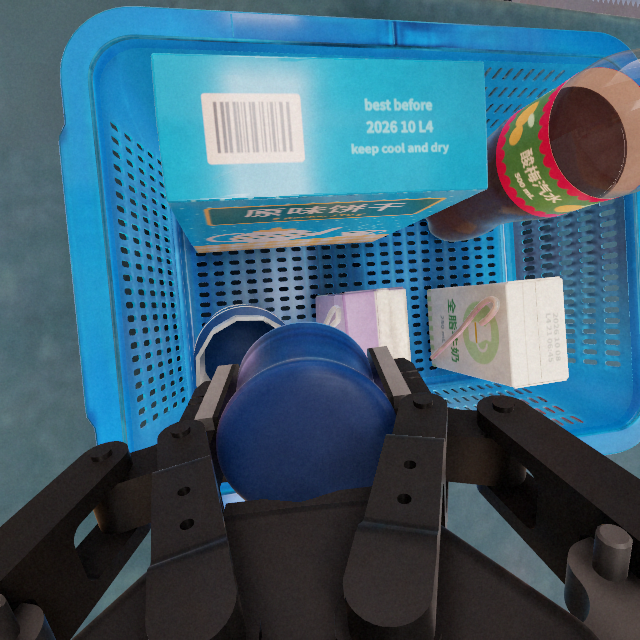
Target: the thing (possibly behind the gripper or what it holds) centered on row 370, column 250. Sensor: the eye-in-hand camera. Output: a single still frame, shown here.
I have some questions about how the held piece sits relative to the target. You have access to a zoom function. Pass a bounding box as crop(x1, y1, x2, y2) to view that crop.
crop(120, 230, 450, 560)
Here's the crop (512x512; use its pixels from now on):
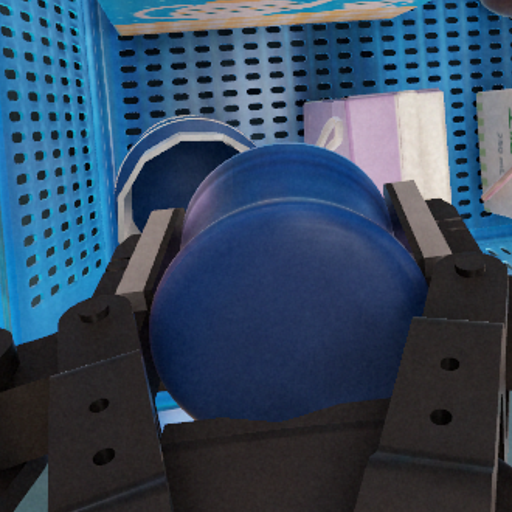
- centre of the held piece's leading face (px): (287, 241)
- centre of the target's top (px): (203, 217)
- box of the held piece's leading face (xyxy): [181, 142, 390, 331]
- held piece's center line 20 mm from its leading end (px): (290, 288)
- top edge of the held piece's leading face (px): (288, 142)
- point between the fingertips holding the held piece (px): (289, 241)
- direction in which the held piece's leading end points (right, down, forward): [-0.06, -0.32, 0.95]
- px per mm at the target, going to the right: 4.2
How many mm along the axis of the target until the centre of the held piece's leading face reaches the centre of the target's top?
Hard to tell when looking along the axis: probably 12 to 30 mm. A look from the side would settle it.
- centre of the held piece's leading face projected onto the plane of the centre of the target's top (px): (277, 230)
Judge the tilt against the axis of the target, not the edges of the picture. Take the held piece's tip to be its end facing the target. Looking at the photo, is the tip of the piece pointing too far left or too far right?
It's pointing too far right.
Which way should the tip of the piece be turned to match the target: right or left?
Left
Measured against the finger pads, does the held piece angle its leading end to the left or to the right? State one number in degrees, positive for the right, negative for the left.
-1.7
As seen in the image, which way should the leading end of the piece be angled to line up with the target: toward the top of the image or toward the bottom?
bottom
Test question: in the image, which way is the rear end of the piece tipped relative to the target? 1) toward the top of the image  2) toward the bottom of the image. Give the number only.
2
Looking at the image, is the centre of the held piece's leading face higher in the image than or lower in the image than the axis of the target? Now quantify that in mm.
lower, 3.7 mm
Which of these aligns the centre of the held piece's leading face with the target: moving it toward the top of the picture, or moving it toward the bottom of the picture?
up
